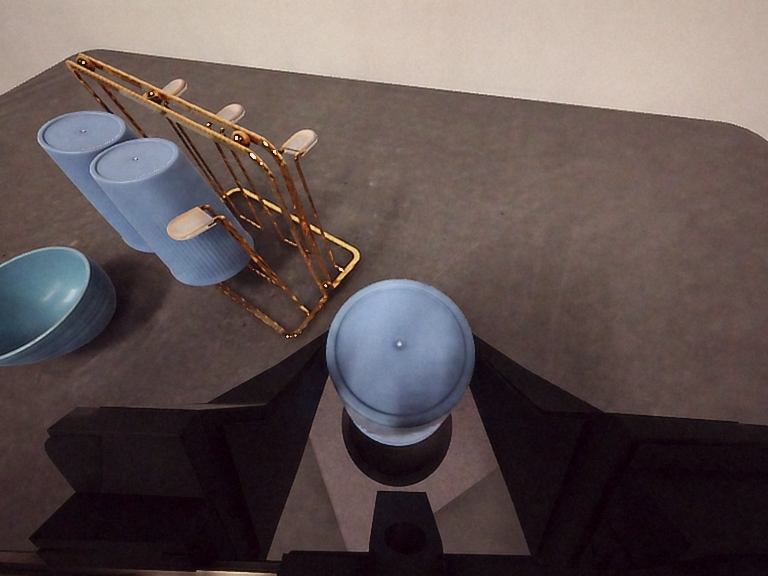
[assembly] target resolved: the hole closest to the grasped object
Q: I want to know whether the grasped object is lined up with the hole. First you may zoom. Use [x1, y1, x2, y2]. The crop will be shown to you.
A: [260, 276, 560, 576]
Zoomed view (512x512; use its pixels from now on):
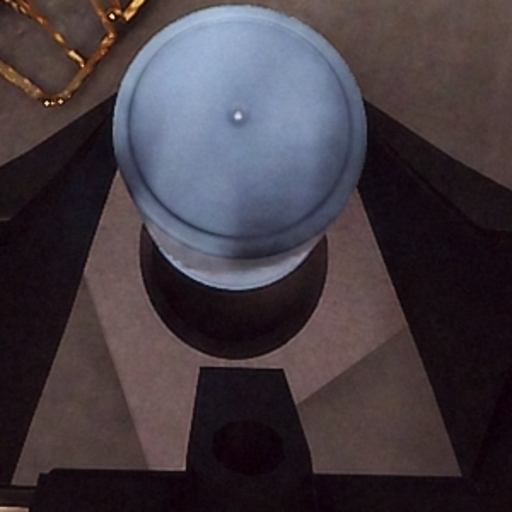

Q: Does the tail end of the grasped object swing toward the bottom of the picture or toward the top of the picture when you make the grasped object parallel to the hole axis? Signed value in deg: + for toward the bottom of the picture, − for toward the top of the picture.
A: -1

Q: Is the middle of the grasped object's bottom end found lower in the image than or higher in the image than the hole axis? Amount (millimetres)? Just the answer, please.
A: 25.2 mm higher

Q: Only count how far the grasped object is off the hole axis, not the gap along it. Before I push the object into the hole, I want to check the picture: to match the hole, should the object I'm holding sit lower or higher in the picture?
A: lower

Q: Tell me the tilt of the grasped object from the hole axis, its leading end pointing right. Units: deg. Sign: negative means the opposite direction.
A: 0

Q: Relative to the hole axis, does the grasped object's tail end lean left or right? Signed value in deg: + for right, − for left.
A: 0
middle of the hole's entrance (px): (232, 242)
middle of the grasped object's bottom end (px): (233, 178)
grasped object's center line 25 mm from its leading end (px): (234, 170)
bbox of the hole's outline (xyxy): [139, 146, 327, 359]
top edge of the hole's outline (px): (231, 146)
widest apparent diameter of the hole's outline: 213 px
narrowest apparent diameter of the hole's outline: 188 px
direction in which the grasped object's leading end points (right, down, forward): [0.04, 0.45, 0.89]
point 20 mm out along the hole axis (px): (233, 241)

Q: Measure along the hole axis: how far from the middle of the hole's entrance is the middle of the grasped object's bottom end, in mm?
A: Can't tell exactly from nearly end-on: probably 3 to 26 mm. A look from the side would help.
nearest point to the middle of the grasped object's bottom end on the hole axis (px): (233, 241)
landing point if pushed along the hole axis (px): (233, 183)
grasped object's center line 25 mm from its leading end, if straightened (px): (234, 169)
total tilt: 1 degree
